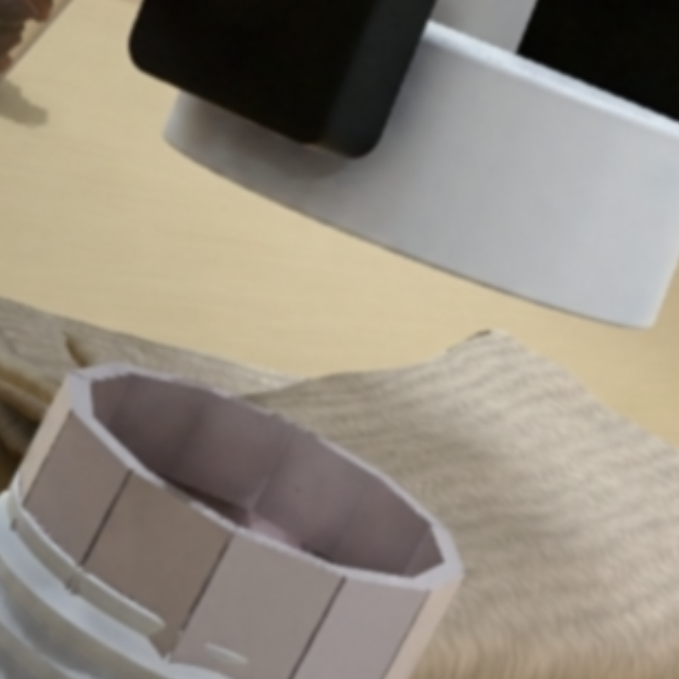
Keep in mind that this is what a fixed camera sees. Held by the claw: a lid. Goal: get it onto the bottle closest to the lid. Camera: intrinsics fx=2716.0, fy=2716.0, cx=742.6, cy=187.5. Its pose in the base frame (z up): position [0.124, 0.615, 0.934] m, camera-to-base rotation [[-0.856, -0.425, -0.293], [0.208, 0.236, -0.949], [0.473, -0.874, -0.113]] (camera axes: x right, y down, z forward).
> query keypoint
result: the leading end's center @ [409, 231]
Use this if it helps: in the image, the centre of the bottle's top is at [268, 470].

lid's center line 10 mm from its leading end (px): [453, 121]
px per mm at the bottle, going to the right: 11.6
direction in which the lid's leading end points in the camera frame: [-0.37, 0.93, 0.03]
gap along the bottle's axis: 25.2 mm
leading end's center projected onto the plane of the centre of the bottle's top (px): [274, 487]
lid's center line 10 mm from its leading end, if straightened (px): [463, 127]

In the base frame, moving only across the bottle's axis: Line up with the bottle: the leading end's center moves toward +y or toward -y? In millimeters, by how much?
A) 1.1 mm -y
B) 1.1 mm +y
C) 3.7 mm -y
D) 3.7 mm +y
C

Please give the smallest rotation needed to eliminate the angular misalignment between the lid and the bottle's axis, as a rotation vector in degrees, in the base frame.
[-6, -5, 0]

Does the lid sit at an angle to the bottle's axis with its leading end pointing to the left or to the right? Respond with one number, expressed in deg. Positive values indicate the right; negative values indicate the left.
6

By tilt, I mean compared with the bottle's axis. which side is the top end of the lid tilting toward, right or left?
left

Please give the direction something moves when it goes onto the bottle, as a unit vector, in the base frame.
[0.00, 0.00, -1.00]

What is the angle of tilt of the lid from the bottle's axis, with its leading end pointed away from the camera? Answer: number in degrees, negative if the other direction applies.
-5

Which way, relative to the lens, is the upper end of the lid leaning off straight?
Away from the lens

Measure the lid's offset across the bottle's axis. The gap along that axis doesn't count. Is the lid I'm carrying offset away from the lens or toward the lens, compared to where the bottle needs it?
It's offset toward the lens.

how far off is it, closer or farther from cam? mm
closer, 3.5 mm
